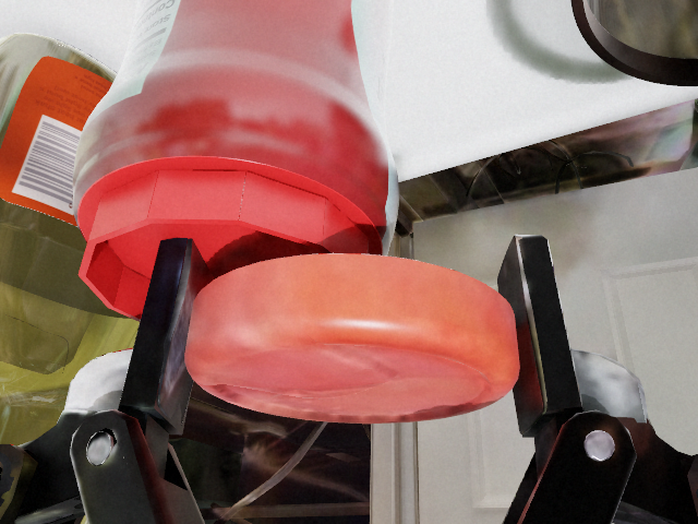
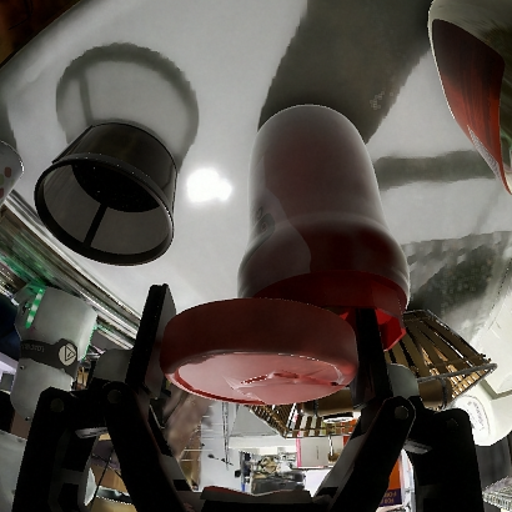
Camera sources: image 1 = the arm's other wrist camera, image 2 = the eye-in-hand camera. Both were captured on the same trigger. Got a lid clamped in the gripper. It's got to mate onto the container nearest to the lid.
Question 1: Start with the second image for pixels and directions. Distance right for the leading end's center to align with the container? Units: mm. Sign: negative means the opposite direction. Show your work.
Leading end at (259, 346), container at (328, 342)
Gap along the axis ≈ 4.0 mm
Pushed straight on, it lands at (259, 335)
Its miss has a component of 68.7 px left
Scale that way ≈ 2.8 px/mm
Offset = 68.7 / 2.8 = 24.5 mm
So: +24.5
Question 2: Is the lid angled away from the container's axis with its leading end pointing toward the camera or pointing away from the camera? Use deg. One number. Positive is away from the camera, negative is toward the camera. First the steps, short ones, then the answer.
If it were straight, the lid would be seen about 68° from end-on
It's seen about 67° from end-on
Its back end leans 68 - 67 = 1° toward the camera, so its leading end points away from the camera
So: +1
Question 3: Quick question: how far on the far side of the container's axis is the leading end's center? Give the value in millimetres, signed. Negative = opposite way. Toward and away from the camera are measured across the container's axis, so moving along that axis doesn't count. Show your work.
The second image: leading end at (259, 346), container at (328, 342)
The first image: leading end at (353, 325), container at (228, 296)
Let g be the gap along the axis, d the offset away from the second image's camera, and s the offset to the right in the second image
s ≈ -24.5 mm
In the second image it looks -0.6 mm out along the axis: 0.92 g + 0.38 d + 0.04 s = -0.6
In the first image it looks 2.7 mm out along the axis: 0.91 g - 0.38 d + 0.18 s = 2.7
Solving: g = 4.1 mm, d = -8.9 mm
So: -8.9
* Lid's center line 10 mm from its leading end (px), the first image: (351, 372)
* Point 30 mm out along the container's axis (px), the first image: (206, 445)
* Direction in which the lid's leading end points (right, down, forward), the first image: [0.04, -0.88, 0.46]
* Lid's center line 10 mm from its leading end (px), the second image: (258, 373)
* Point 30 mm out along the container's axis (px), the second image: (333, 422)
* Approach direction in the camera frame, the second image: [0.01, -0.75, 0.66]
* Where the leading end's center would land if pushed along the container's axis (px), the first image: (353, 308)
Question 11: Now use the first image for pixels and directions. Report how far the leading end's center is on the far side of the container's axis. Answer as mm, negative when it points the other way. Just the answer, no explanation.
+0.7
